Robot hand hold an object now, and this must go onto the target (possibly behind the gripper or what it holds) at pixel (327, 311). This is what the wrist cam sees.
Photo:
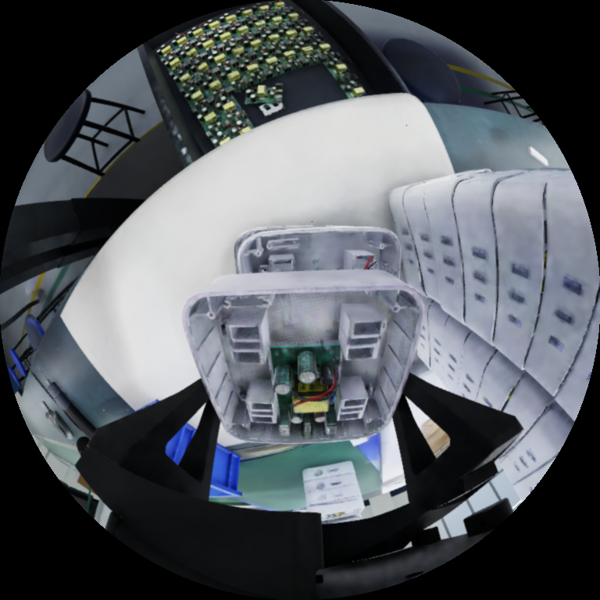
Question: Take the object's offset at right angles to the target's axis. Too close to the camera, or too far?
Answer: Too far.
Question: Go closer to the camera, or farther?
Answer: Closer.
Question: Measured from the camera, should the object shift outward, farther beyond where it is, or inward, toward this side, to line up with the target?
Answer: Inward
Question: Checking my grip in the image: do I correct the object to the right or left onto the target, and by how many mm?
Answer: Right, 19 mm
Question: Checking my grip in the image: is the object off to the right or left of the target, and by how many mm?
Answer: Left, 19 mm
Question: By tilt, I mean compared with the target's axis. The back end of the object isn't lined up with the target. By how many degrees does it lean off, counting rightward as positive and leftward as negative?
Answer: -4.7°
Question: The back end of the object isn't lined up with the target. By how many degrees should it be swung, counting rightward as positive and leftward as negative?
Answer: +4.7°
